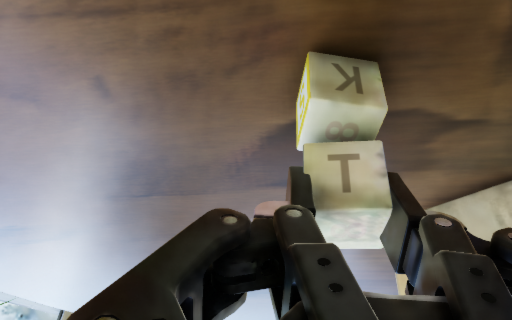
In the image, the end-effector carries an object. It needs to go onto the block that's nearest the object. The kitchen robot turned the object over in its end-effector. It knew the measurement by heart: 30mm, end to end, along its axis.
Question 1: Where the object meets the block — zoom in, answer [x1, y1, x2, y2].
[210, 80, 450, 320]
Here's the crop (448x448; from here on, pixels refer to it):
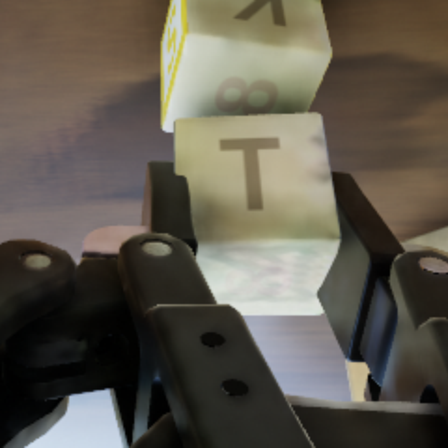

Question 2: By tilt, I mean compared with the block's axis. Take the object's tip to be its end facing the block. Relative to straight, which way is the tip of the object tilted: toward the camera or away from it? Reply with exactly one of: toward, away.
toward

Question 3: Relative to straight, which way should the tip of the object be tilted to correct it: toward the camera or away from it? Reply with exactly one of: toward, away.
away

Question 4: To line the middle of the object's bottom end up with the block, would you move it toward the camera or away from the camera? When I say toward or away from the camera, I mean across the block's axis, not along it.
toward

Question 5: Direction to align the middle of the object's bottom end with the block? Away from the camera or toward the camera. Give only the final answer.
toward

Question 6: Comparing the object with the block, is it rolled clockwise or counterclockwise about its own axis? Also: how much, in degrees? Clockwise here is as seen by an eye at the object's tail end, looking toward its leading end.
counterclockwise, 13°

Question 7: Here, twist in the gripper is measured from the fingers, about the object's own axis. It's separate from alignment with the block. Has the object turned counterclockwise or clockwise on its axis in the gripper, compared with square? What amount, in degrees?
counterclockwise, 9°

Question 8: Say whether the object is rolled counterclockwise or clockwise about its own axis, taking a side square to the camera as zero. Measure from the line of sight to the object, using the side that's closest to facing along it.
clockwise
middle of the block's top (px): (242, 96)
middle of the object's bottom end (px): (244, 158)
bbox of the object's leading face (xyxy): [172, 110, 322, 199]
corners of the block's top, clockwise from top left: (186, 32), (336, 52), (291, 152), (159, 135)
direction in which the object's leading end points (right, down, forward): [0.05, -0.78, 0.62]
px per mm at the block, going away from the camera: 3.5
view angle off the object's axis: 52°
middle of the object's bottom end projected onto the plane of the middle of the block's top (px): (243, 149)
